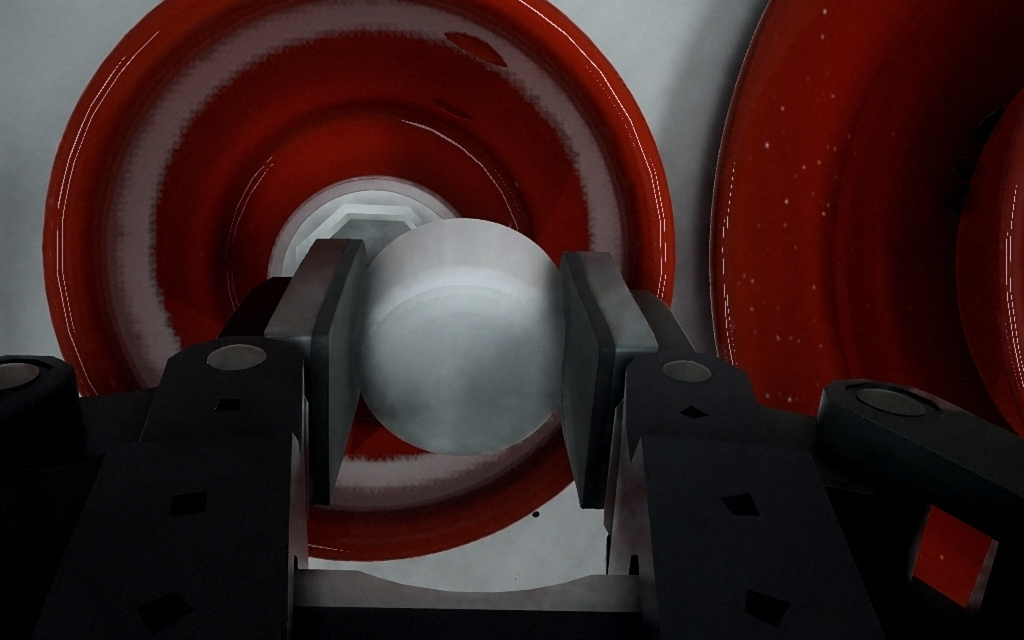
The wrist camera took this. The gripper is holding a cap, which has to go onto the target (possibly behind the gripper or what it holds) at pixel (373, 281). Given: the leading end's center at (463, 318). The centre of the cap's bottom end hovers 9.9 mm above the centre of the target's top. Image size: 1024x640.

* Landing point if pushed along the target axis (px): (457, 316)
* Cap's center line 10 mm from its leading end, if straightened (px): (470, 321)
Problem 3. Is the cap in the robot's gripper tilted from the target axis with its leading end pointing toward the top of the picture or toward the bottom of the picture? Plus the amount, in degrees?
26° up
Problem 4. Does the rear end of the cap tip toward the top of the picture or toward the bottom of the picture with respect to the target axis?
Down
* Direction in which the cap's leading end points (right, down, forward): [-0.05, -0.47, 0.88]
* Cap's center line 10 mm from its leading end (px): (463, 352)
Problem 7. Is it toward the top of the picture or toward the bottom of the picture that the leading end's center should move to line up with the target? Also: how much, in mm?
6 mm up
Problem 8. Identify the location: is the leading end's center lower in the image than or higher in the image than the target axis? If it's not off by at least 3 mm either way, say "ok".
Lower
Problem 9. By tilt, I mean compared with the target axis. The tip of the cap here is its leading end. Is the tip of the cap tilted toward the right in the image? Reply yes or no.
yes
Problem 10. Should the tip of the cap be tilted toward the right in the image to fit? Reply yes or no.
no
